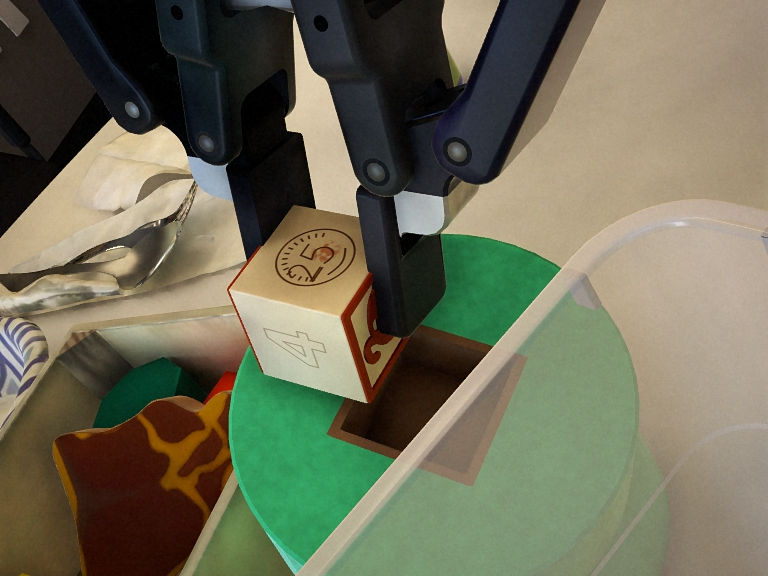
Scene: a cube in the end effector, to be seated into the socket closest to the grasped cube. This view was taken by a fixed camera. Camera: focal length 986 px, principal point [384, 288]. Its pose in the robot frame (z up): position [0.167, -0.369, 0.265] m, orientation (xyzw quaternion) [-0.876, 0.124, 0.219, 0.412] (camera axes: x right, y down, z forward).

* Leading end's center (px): [343, 344]
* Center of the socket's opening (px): [428, 395]
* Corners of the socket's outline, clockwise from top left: [393, 324], [515, 361], [467, 474], [339, 429]
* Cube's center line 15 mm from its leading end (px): [328, 301]
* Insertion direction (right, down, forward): [0.14, 0.56, 0.81]
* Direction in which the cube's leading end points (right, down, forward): [0.19, 0.69, 0.70]
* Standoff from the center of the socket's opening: 9 mm
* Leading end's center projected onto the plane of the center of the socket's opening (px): [350, 363]
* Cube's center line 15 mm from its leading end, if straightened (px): [331, 309]
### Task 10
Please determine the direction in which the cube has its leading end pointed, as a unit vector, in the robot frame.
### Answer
[-0.30, 0.10, -0.95]
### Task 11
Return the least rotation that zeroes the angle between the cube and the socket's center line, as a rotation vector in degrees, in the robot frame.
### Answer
[9, 2, -3]
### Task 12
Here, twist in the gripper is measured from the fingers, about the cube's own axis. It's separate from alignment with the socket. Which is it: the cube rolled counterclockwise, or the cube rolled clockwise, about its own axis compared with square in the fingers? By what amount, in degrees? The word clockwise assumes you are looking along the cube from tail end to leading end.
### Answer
1° counterclockwise
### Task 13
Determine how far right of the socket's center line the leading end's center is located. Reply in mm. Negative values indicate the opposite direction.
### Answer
-16
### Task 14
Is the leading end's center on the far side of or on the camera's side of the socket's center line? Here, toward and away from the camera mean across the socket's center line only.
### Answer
Far side
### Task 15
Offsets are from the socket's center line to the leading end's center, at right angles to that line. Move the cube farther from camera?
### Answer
No
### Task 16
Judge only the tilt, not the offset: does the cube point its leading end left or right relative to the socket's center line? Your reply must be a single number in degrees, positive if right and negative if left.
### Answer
0
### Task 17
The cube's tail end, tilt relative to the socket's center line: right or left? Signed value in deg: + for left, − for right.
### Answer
0
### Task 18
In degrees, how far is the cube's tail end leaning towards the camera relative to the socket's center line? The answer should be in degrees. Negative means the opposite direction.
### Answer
-10
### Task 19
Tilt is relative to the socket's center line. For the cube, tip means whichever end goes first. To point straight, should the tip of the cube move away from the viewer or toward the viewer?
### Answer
away
